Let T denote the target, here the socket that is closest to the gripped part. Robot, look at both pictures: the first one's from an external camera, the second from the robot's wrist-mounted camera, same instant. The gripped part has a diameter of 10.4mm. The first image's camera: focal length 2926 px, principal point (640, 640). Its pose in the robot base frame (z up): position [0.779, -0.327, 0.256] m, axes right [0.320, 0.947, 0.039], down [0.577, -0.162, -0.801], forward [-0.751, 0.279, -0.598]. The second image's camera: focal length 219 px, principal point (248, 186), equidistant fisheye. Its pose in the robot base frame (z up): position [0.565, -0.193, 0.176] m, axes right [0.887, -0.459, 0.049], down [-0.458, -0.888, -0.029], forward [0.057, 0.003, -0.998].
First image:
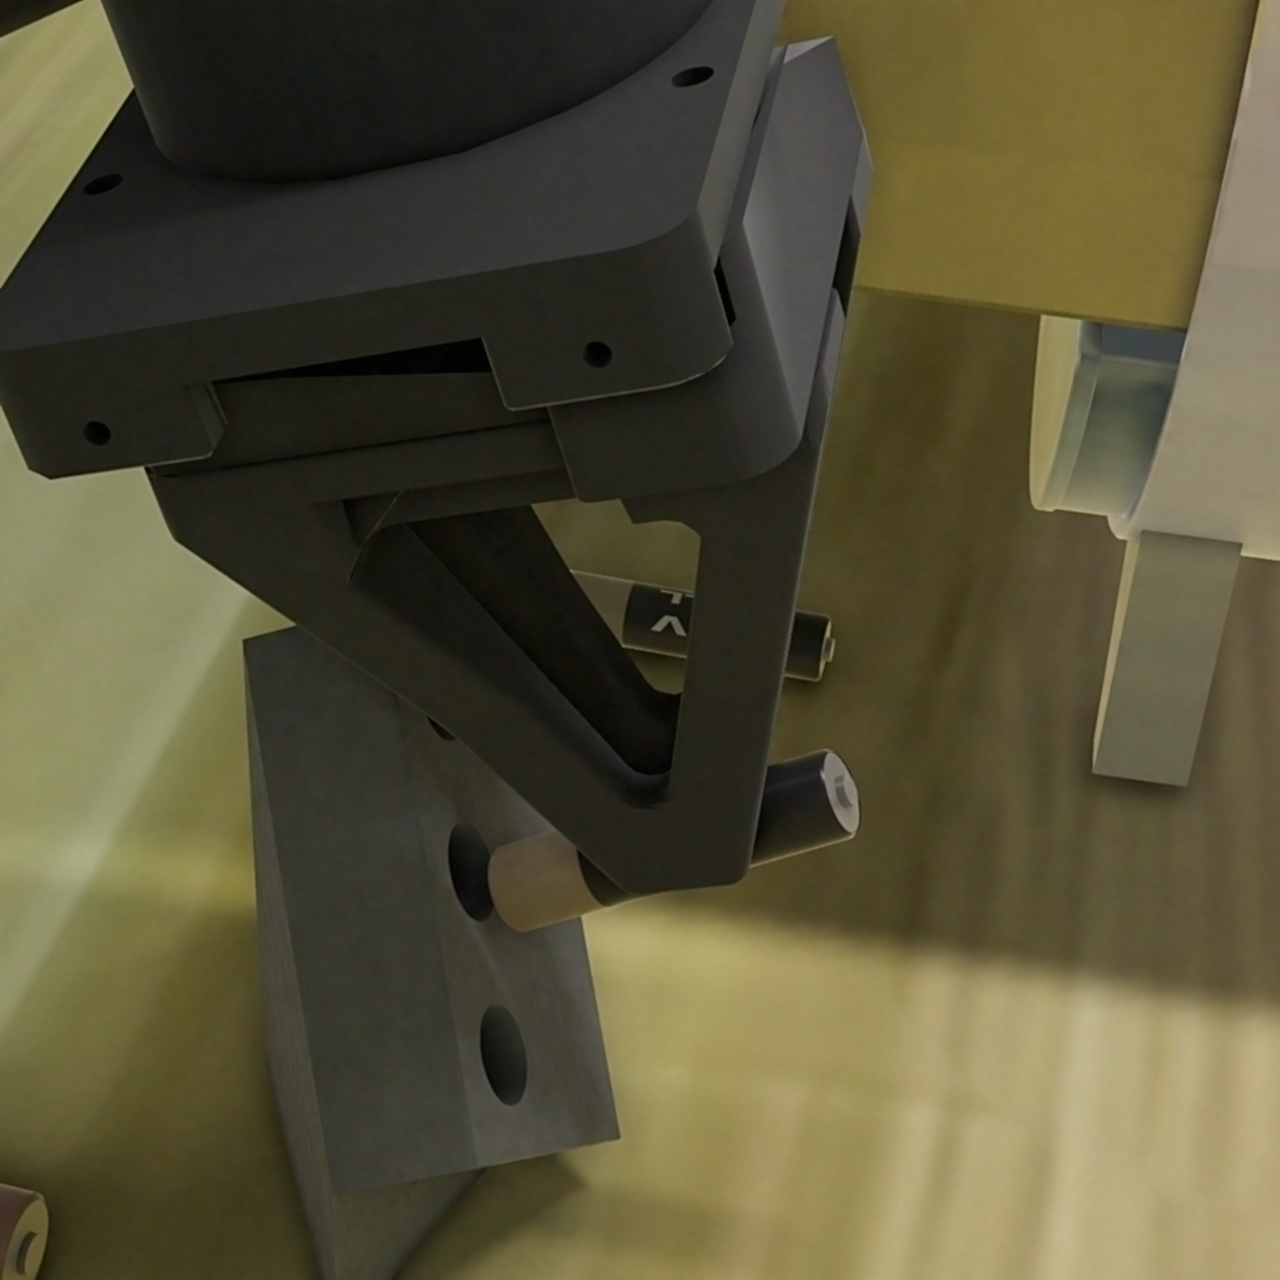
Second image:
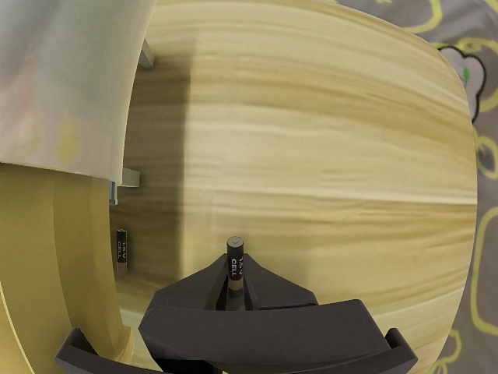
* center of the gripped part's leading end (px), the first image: (508, 890)
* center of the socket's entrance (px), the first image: (472, 871)
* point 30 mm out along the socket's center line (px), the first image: (705, 819)
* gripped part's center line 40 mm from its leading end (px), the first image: (814, 800)
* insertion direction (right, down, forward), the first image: [-0.91, 0.23, 0.36]
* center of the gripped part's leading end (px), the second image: (235, 285)
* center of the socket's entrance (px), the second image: (235, 291)
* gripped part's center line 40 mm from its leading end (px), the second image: (235, 245)
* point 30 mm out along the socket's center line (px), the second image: (235, 262)
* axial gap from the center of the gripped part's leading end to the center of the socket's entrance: 3 mm
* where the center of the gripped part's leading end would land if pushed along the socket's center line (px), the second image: (235, 287)
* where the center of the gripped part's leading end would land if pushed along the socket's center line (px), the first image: (484, 895)

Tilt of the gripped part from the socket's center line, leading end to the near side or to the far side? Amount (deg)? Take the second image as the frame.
far side, 4°

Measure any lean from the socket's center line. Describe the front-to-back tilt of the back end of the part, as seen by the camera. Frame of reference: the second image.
Leaning toward the camera

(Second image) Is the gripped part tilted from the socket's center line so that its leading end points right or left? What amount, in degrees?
0°

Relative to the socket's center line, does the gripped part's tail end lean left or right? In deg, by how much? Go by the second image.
0°

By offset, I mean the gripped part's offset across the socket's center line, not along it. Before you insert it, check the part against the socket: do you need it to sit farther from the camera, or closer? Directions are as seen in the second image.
Closer

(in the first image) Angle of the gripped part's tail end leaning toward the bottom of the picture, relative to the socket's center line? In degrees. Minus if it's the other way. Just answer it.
-4

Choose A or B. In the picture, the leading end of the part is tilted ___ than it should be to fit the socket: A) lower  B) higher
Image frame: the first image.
A

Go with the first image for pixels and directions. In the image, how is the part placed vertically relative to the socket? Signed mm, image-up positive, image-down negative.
-3 mm

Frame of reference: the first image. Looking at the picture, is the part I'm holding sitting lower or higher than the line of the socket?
lower
